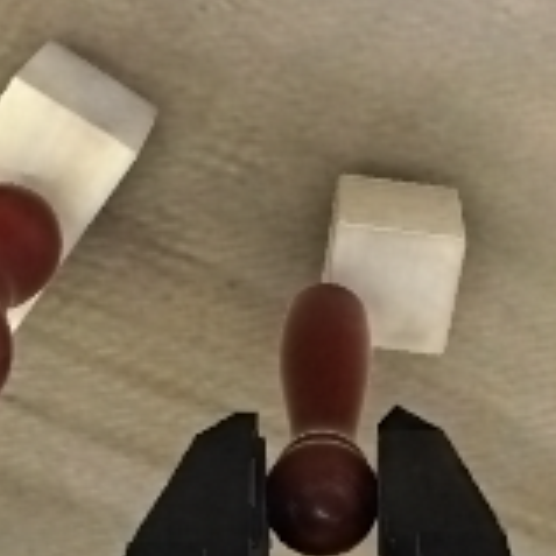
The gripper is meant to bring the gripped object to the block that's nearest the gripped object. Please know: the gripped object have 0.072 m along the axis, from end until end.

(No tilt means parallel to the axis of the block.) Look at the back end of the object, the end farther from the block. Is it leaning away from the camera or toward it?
Toward it
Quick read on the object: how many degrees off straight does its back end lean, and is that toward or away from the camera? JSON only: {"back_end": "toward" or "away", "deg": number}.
{"back_end": "toward", "deg": 3}
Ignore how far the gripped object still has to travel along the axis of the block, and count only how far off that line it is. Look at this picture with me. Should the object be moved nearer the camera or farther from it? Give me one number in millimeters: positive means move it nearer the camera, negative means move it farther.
+4.7 mm
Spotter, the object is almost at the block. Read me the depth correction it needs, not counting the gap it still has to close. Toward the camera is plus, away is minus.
+4.7 mm
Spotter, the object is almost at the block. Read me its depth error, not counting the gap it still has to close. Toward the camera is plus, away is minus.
-4.7 mm
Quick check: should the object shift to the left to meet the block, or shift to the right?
It should shift to the right.
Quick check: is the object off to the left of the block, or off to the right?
It's off to the left.
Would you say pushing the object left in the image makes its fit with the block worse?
Yes
